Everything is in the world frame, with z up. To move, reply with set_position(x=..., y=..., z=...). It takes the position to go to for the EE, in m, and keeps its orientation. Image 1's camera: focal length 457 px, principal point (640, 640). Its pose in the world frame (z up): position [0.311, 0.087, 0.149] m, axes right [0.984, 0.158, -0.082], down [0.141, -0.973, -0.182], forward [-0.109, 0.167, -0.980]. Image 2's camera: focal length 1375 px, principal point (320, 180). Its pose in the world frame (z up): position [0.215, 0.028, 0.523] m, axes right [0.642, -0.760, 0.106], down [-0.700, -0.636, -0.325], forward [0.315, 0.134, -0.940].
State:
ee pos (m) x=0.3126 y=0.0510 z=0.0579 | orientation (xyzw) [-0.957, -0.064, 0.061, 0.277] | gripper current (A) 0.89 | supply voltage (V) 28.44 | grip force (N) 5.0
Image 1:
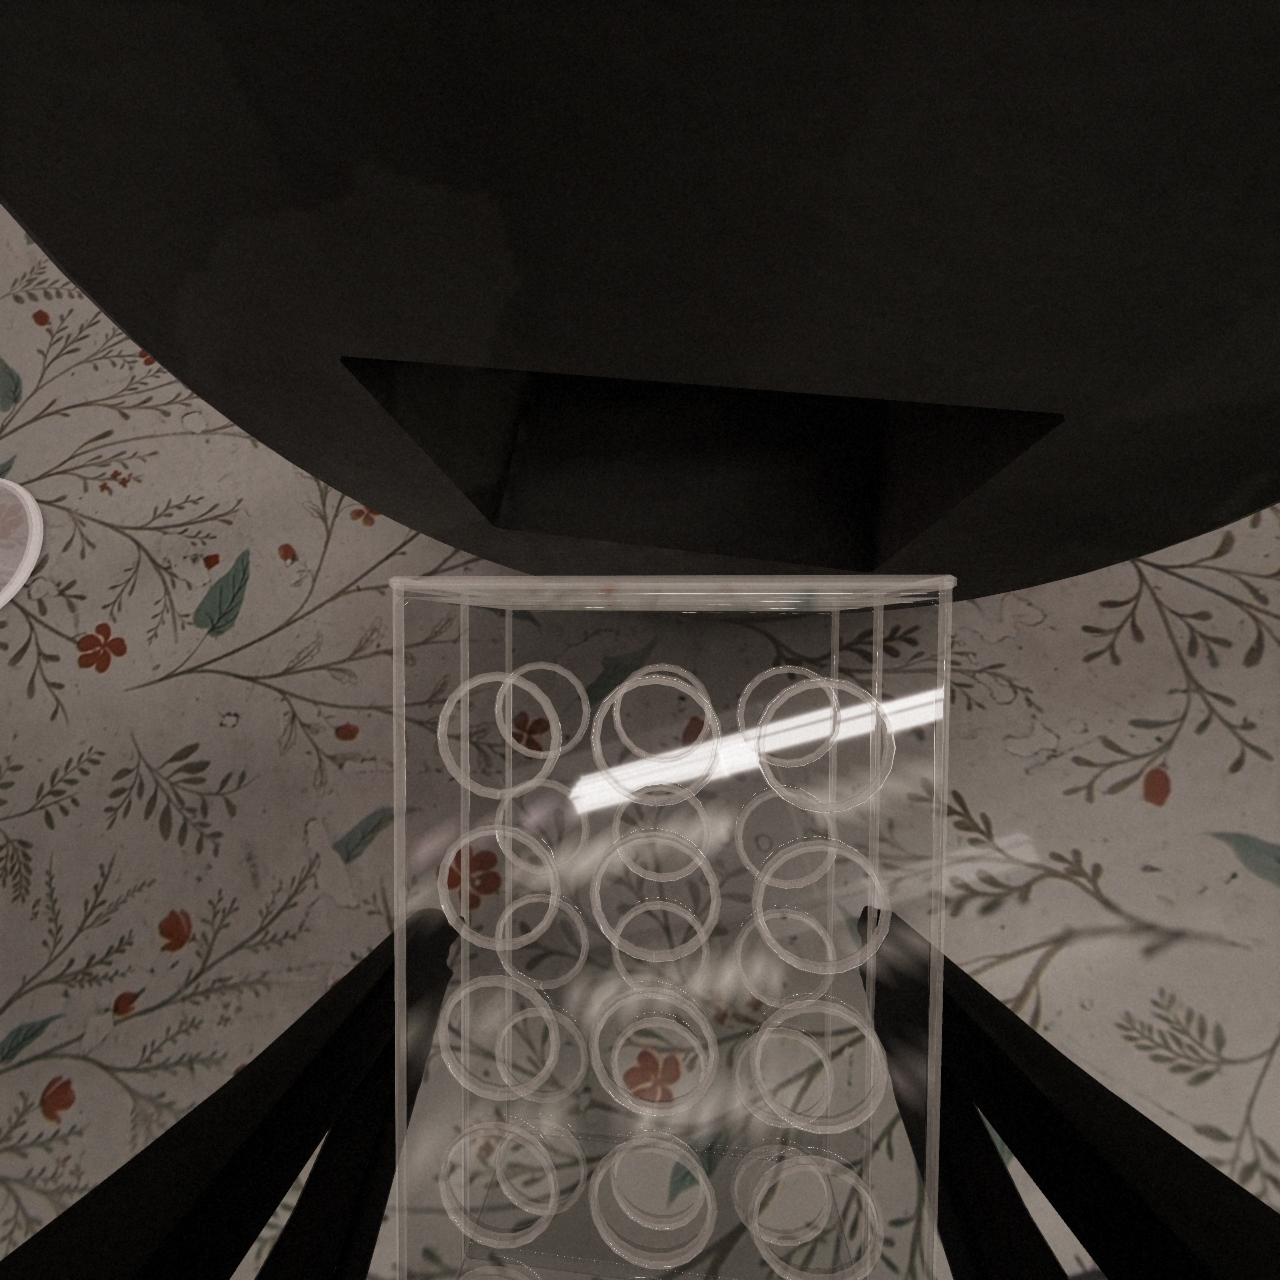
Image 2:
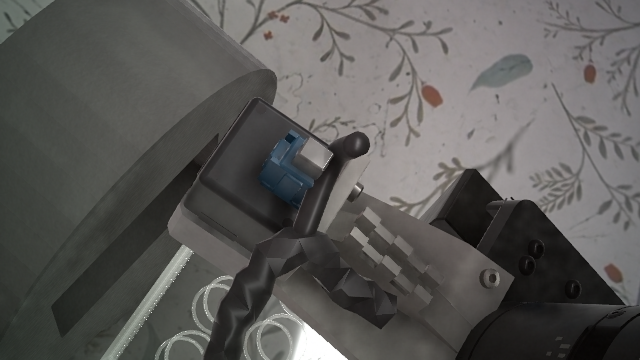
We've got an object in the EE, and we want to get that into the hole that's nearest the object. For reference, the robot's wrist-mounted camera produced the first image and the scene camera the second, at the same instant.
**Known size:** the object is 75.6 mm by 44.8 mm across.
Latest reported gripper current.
0.89 A
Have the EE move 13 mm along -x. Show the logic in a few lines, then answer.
Now at x=0.3126 y=0.0510 z=0.0579
Move by x=-0.0130 y=0.0000 z=0.0000
x: 0.3126 - 0.0130 = 0.2996
y: 0.0510 + 0.0000 = 0.0510
z: 0.0579 + 0.0000 = 0.0579
Answer: set_position(x=0.2996, y=0.0510, z=0.0579)
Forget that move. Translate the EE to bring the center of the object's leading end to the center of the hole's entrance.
set_position(x=0.3129, y=0.0625, z=0.0717)
